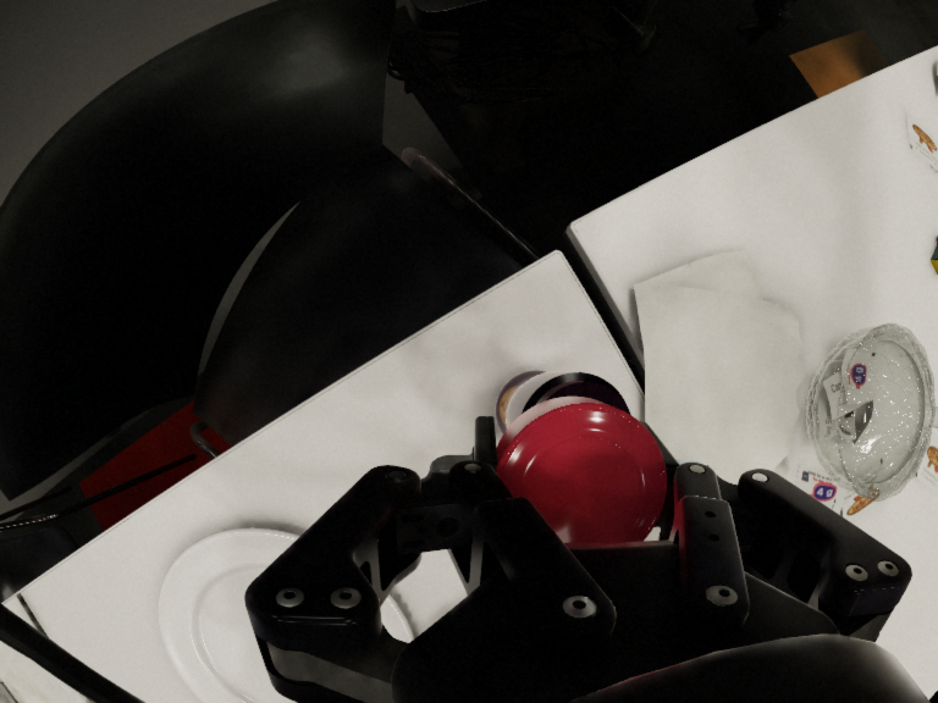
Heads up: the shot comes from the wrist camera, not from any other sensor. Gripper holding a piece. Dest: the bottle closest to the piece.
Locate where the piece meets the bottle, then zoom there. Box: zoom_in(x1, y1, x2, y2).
zoom_in(420, 230, 770, 580)
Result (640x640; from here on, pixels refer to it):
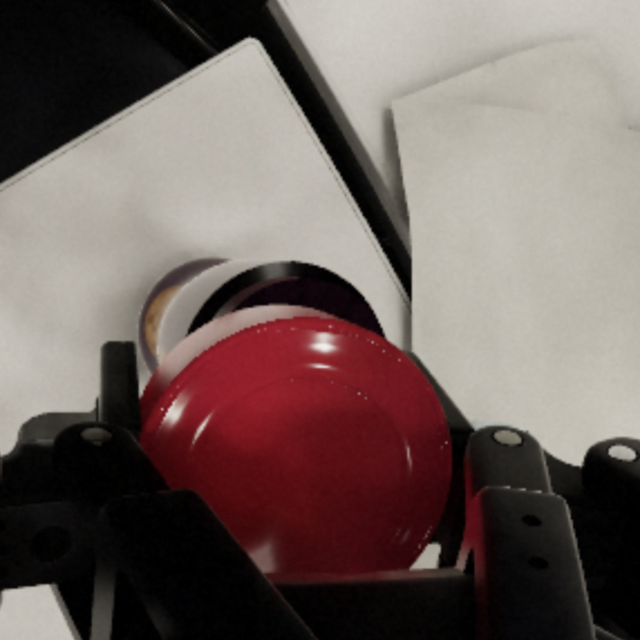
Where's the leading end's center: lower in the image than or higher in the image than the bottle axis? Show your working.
Leading end at (273, 447), bottle at (300, 376)
Gap along the axis ≈ 35.3 mm
Pushed straight on, it lands at (231, 410)
Its miss has a component of 31.6 px down in the image
Scale that way ≈ 4.62 px/mm
Offset = 31.6 / 4.62 = 6.8 mm
=> Lower
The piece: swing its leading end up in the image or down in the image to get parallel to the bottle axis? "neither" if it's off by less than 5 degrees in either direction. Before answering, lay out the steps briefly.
Leading end at (273, 447)
20 mm back along its center line: (297, 479)
If it were straight, that would be at (306, 475)
The difference has a component of 3.9 px down in the image
At about 6.33 px/mm, that's 3.9 / 6.33 = 0.6 mm
Its tail end leans asin(0.6 / 20) = 2° that way, so its leading end points up in the image
=> neither
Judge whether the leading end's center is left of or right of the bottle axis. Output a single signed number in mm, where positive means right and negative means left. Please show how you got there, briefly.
Leading end at (273, 447), bottle at (300, 376)
Gap along the axis ≈ 35.3 mm
Pushed straight on, it lands at (231, 410)
Its miss has a component of 68.8 px left
Scale that way ≈ 4.56 px/mm
Offset = 68.8 / 4.56 = 15.1 mm
=> -15.1
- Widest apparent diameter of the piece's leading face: 286 px
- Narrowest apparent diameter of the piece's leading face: 266 px
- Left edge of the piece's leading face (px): (129, 449)
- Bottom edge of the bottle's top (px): (298, 472)
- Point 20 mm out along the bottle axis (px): (330, 391)
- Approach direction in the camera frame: [-0.05, 0.03, 1.00]
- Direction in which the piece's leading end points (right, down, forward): [0.02, 0.00, 1.00]
